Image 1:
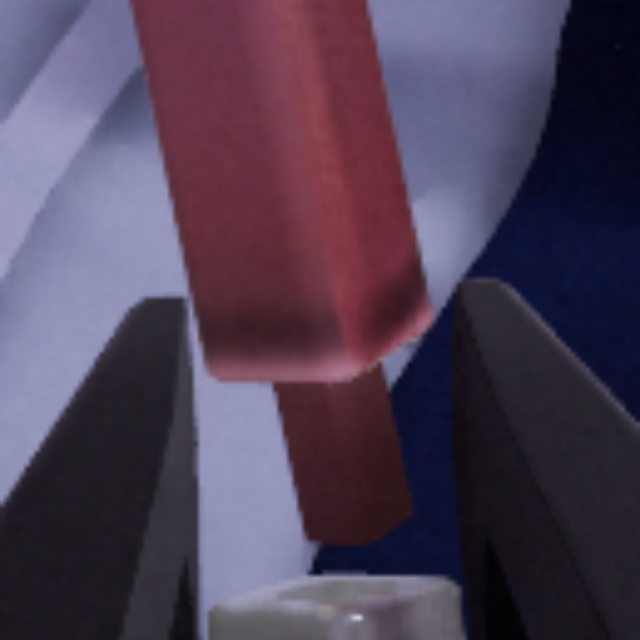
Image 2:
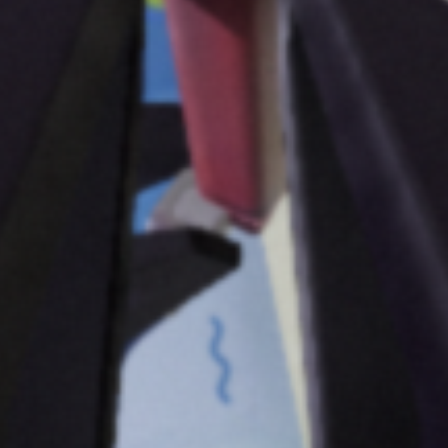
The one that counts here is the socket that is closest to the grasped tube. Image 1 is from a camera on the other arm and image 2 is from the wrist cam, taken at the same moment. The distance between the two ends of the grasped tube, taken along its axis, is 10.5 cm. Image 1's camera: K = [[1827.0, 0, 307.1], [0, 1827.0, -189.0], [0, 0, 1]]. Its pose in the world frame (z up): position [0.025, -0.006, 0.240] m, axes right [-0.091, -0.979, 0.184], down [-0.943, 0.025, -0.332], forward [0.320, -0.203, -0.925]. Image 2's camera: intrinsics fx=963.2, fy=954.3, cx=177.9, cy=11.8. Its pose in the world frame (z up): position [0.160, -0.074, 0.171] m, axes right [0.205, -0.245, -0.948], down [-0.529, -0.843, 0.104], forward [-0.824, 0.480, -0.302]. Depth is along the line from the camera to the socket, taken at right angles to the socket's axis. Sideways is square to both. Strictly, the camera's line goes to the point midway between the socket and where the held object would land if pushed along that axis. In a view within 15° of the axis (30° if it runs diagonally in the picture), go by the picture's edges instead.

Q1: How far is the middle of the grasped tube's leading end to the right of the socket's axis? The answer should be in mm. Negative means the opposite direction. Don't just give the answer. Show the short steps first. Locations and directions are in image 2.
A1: Leading end at (250, 214), socket at (198, 209)
Gap along the axis ≈ 2.8 mm
Pushed straight in, it lands at (246, 220)
Its miss has a component of 48.2 px to the right
Scale that way ≈ 6.25 px/mm
Offset = 48.2 / 6.25 = 7.7 mm
Answer: 7.7
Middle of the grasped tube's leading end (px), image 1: (358, 523)
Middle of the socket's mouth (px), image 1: (334, 590)
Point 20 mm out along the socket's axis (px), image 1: (307, 244)
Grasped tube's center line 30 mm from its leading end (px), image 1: (263, 61)
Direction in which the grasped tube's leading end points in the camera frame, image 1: [0.20, 0.98, -0.02]
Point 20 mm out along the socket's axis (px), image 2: (220, 162)
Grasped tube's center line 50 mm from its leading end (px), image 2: (232, 26)
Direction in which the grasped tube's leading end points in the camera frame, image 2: [0.10, 0.62, 0.78]
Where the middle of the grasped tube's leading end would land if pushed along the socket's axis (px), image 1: (362, 569)
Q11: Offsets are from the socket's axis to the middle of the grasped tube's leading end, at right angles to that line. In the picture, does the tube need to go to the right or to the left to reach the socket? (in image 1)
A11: It needs to go to the left.
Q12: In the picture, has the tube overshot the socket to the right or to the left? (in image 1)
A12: It has overshot to the right.
